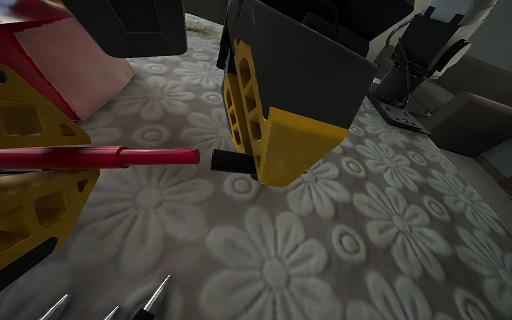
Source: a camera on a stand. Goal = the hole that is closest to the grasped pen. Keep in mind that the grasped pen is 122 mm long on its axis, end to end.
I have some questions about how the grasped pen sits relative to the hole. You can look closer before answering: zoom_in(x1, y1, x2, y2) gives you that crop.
zoom_in(130, 90, 240, 200)
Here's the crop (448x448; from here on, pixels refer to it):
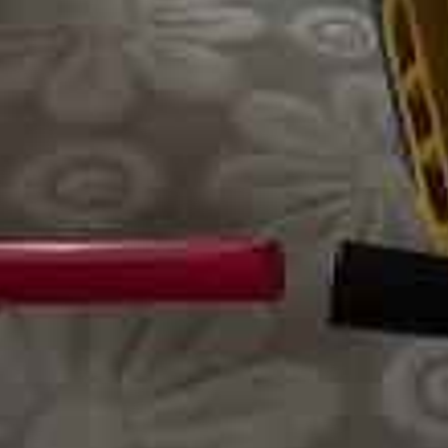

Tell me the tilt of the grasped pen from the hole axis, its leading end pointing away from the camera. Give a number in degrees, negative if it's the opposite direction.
-22

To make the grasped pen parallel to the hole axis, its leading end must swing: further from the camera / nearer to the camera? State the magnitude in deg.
Further, 22 degrees

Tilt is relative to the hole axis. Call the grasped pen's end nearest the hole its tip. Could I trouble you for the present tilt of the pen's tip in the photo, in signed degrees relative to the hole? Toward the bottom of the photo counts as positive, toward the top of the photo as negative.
-8°

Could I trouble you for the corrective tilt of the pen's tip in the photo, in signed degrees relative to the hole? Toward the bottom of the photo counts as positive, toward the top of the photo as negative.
+8°

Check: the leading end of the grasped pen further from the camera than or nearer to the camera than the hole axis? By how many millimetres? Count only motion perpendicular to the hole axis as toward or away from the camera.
Hard to tell from this view: probably between 4.0 mm nearer and 23.0 mm further. A closer look or another angle would help.

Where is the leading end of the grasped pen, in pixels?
(274, 271)

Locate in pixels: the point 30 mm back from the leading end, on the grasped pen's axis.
(22, 274)

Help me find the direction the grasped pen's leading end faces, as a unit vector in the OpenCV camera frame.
[1.00, -0.01, -0.04]

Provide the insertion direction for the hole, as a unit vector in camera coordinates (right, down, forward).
[0.93, 0.13, 0.33]

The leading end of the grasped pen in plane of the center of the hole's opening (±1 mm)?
No

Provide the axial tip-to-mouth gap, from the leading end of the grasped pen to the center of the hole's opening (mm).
6.7 mm

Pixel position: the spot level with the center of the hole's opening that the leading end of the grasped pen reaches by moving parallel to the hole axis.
(334, 279)

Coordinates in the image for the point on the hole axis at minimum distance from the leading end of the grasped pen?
(273, 275)

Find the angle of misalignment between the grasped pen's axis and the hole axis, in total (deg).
23 degrees
